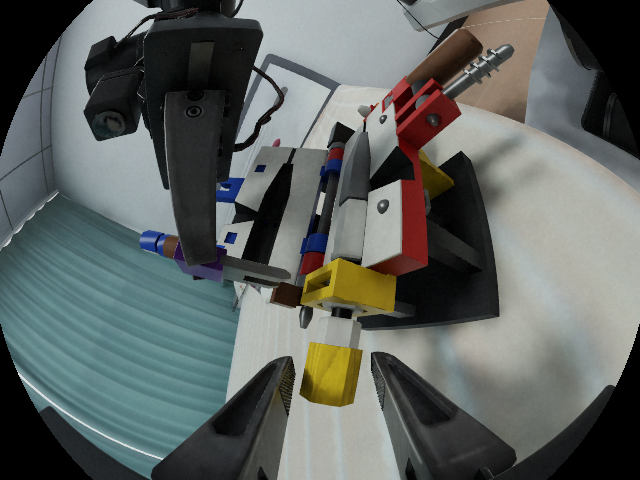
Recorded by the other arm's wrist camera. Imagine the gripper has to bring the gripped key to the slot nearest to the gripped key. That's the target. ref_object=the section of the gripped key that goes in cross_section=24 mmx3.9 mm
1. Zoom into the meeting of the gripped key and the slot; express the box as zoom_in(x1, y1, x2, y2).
zoom_in(140, 170, 350, 380)
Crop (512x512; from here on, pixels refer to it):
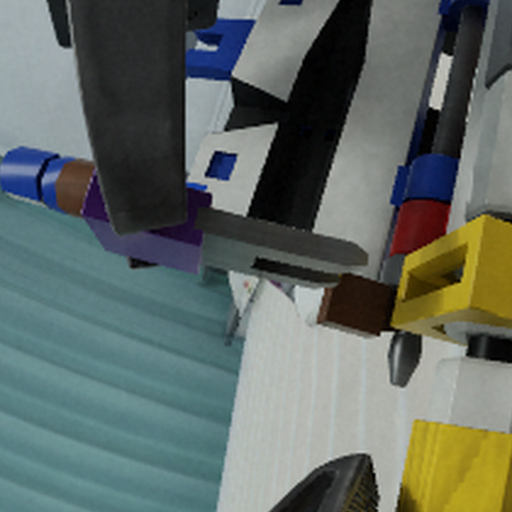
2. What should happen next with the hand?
Tilt the gripped key's back end 6° up in the image, pivoting on its leading end. Move the gripped key 3.7 mm up in the image and 0.7 mm closer to the camera. Then push it straight in.
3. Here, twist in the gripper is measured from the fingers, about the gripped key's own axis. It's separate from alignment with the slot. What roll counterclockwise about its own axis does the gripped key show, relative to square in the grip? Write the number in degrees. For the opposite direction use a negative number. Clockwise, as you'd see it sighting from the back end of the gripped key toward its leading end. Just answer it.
-1
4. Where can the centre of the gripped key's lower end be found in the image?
(349, 272)
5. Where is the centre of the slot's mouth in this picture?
(431, 275)
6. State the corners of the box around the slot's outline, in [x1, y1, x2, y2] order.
[401, 242, 468, 302]
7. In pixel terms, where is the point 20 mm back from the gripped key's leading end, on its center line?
(232, 245)
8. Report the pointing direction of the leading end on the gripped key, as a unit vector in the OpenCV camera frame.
[0.90, 0.25, 0.35]
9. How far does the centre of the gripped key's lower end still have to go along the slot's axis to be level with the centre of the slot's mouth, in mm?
13.8 mm
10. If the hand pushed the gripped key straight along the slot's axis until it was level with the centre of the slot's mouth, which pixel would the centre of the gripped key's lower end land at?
(423, 295)
